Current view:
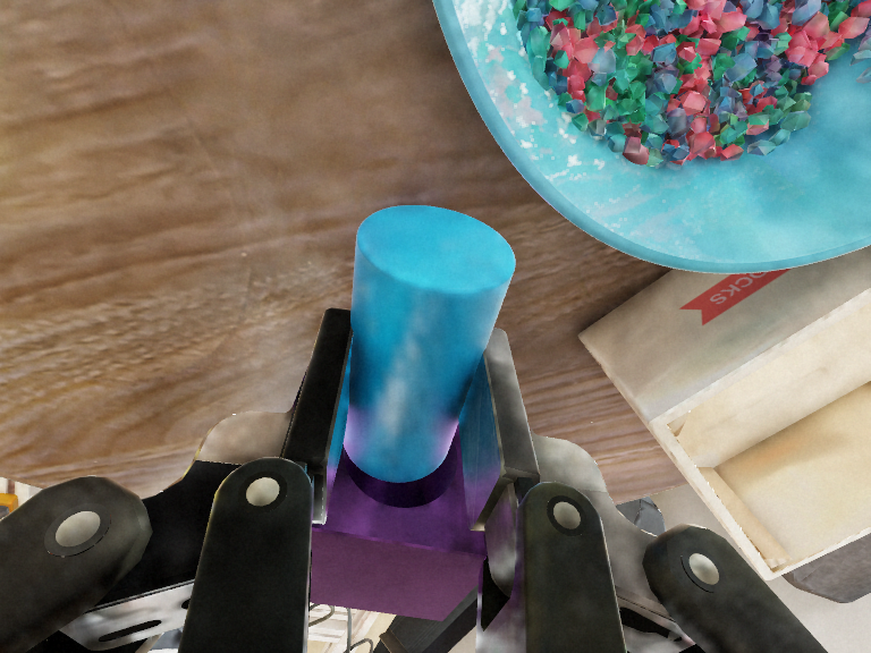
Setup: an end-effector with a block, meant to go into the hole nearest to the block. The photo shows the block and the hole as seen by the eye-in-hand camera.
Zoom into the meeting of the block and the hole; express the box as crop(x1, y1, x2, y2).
crop(150, 130, 620, 600)
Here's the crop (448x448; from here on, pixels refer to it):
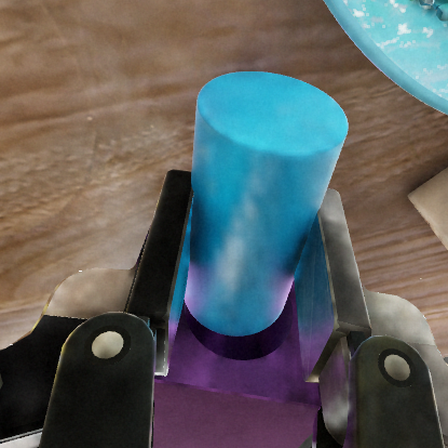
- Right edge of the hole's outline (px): [292, 324]
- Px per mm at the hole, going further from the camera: 3.0
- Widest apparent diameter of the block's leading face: 103 px
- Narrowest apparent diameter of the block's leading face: 87 px
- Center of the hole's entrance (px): [240, 305]
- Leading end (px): [235, 289]
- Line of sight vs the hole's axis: 33 deg
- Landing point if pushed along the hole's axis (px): [232, 298]
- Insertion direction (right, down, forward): [-0.25, 0.72, 0.65]
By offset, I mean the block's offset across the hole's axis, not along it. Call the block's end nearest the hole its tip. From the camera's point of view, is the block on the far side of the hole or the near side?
The far side
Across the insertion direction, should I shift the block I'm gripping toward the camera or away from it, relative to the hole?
I should shift it toward the camera.
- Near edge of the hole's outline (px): [222, 356]
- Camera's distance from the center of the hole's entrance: 12.3 cm
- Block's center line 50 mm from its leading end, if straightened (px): [281, 152]
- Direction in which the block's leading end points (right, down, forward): [-0.18, 0.74, 0.64]
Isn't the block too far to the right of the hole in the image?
No
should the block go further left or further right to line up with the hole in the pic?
further right
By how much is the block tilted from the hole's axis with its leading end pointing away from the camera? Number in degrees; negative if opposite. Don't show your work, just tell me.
0
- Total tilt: 4 deg
